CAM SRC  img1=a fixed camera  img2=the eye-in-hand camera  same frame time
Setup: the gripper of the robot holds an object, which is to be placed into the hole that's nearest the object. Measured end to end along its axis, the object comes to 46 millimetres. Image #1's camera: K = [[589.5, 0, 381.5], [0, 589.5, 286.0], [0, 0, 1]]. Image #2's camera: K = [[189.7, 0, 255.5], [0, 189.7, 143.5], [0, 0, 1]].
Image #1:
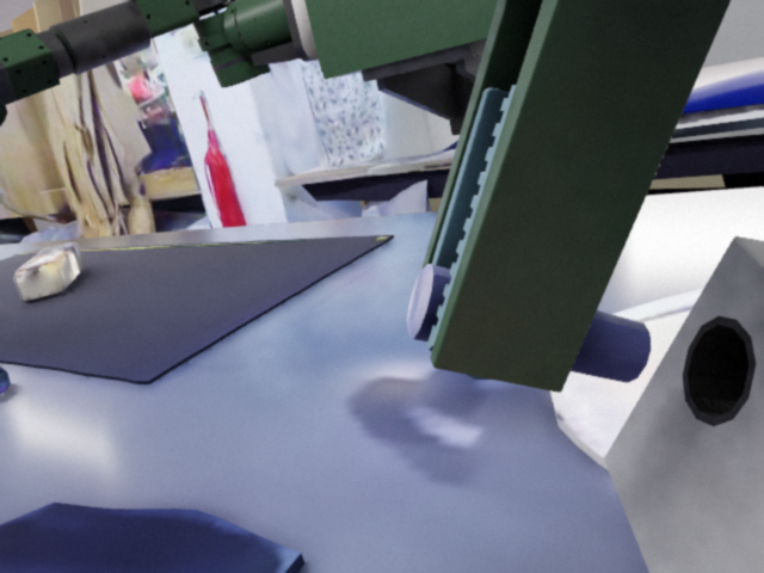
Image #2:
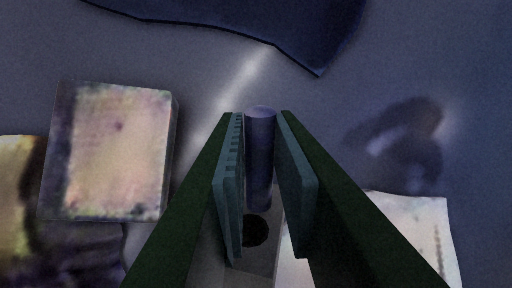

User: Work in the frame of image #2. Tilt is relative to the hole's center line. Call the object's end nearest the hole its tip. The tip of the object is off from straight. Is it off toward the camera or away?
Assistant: away
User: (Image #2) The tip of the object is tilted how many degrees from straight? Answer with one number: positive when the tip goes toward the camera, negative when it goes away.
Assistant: -5°
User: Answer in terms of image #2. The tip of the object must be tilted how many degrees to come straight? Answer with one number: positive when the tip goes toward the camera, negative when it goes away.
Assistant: +5°
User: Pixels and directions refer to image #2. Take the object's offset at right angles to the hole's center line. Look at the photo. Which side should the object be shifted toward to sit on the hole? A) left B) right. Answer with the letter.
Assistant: A
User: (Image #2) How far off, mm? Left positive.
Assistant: -4.5 mm
